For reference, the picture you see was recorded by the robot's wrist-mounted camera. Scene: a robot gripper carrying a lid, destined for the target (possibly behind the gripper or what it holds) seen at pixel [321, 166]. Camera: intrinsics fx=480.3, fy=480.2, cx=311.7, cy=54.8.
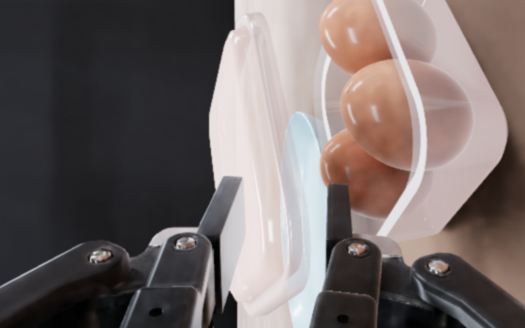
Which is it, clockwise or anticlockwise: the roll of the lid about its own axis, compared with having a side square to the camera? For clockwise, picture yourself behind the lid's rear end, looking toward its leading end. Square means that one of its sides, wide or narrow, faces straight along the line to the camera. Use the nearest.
Anticlockwise
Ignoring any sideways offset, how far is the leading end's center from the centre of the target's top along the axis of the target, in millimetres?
26 mm
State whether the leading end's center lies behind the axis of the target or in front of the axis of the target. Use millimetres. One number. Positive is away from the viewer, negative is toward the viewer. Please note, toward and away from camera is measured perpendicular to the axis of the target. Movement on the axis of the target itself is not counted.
0
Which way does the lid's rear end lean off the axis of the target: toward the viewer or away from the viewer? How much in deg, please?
Toward, 6.1°
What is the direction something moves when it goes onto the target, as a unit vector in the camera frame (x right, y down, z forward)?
[0.97, 0.00, 0.23]
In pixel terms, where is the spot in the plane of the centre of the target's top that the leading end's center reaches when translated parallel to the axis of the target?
(321, 162)
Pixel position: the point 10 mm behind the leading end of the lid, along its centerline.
(234, 168)
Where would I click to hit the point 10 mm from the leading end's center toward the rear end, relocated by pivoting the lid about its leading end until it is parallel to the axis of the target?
(233, 167)
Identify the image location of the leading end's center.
(258, 165)
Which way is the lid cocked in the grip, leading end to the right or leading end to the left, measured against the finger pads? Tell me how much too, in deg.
Right, 68.3°
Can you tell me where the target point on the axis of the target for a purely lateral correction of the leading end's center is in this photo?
(258, 169)
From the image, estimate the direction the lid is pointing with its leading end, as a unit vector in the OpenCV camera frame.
[0.94, -0.03, 0.34]
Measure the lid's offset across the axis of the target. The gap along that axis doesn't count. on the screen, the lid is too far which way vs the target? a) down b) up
b
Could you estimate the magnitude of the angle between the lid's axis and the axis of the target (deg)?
6.9°
